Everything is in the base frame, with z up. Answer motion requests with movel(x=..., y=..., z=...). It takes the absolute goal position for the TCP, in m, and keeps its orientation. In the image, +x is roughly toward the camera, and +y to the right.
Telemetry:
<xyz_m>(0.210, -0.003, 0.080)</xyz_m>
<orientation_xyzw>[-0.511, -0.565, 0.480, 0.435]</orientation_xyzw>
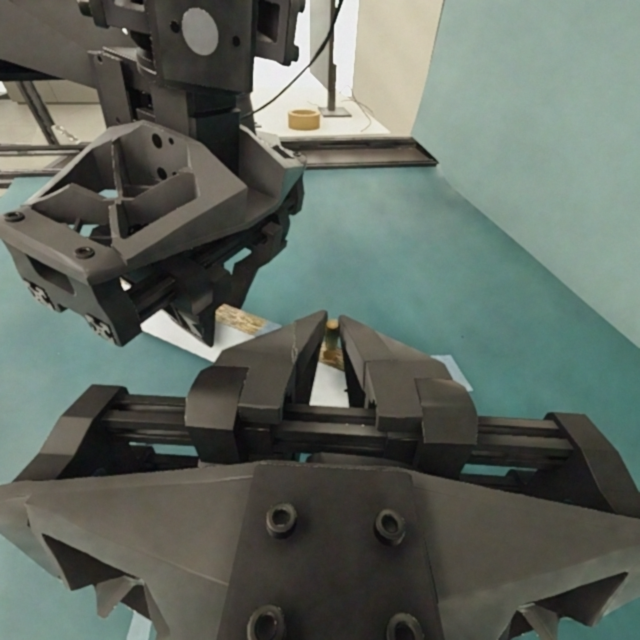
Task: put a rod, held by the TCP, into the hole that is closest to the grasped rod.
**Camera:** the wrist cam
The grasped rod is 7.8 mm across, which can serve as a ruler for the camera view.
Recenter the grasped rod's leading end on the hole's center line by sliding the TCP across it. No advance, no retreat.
movel(x=0.213, y=-0.003, z=0.080)
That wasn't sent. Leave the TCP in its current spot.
movel(x=0.210, y=-0.003, z=0.080)
